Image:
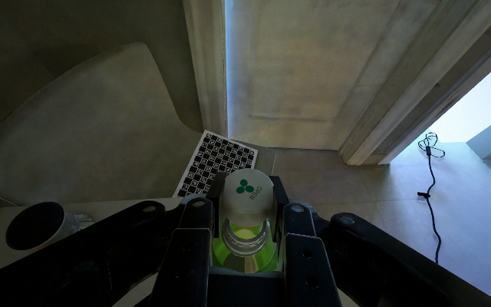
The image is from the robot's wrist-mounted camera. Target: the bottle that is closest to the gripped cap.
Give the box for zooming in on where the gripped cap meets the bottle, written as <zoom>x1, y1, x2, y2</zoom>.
<zoom>190, 170, 300, 280</zoom>
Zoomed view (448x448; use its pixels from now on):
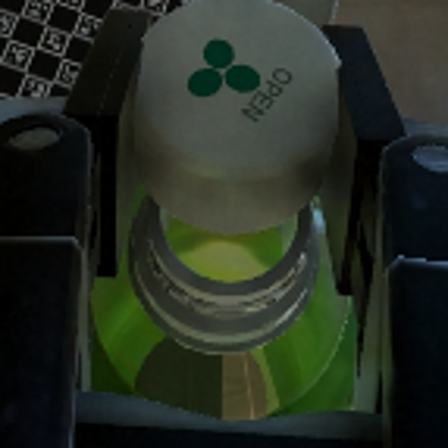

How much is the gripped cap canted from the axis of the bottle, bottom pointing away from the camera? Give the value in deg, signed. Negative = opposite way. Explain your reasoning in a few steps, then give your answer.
Bottom at (230, 139)
10 mm back along its center line: (234, 104)
If it were straight, that would be at (234, 111)
The difference has a component of 7.0 px farther from the camera
At about 6.55 px/mm, that's 7.0 / 6.55 = 1.1 mm
Its tail end leans asin(1.1 / 10) = 6° that way, so its bottom points closer to the camera
Final answer: -6

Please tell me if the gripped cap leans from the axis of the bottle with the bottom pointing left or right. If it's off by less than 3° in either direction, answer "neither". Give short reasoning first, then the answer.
Bottom at (230, 139)
10 mm back along its center line: (234, 104)
If it were straight, that would be at (234, 111)
The difference has a component of 1.5 px left
At about 7.12 px/mm, that's 1.5 / 7.12 = 0.2 mm
Its tail end leans asin(0.2 / 10) = 1° that way, so its bottom points right
Final answer: neither

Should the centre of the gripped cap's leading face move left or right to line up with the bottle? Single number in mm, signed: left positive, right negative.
-1.3

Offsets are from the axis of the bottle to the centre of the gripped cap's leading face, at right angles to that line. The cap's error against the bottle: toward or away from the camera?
Away

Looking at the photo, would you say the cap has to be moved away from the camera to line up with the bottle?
No

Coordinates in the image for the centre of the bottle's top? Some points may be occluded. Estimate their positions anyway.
(229, 209)

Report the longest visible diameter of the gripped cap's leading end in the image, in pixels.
201

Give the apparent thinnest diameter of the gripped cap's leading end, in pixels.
179

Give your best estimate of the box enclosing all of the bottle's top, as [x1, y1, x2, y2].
[146, 132, 311, 296]

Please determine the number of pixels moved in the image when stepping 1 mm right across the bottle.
6.7

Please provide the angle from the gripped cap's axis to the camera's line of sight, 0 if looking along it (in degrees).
29

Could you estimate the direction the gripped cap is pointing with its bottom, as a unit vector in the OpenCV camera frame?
[-0.04, 0.68, 0.73]

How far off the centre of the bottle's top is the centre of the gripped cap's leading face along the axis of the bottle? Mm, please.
6.1 mm

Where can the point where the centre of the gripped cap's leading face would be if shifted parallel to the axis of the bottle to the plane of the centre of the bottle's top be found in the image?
(228, 155)
